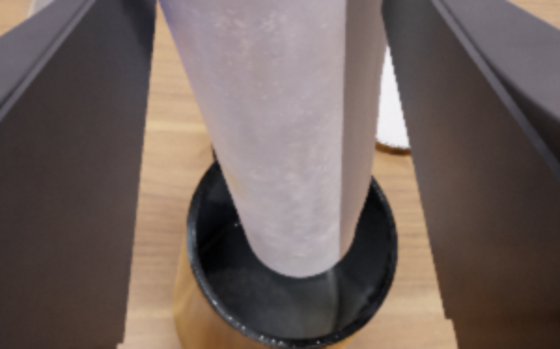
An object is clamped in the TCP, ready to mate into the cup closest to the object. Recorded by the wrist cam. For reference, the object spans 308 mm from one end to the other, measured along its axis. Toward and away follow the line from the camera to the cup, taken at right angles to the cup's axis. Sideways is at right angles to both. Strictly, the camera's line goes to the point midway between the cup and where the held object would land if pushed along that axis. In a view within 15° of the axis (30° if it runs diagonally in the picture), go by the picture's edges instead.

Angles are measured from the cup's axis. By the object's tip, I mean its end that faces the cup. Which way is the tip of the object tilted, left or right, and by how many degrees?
Right, 9 degrees
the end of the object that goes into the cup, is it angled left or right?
right
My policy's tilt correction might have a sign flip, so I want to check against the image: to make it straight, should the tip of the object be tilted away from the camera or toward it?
The tip should be tilted toward the camera.
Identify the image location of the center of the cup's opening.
[295, 228]
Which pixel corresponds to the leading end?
[300, 218]
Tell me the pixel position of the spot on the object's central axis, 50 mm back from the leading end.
[295, 175]
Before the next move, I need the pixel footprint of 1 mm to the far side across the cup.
2.3
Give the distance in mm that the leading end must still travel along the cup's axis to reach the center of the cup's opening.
11 mm
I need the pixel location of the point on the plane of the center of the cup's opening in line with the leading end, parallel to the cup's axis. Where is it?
[295, 228]
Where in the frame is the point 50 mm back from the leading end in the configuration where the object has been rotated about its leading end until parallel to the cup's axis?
[327, 164]
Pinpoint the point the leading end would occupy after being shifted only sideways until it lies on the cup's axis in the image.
[300, 218]
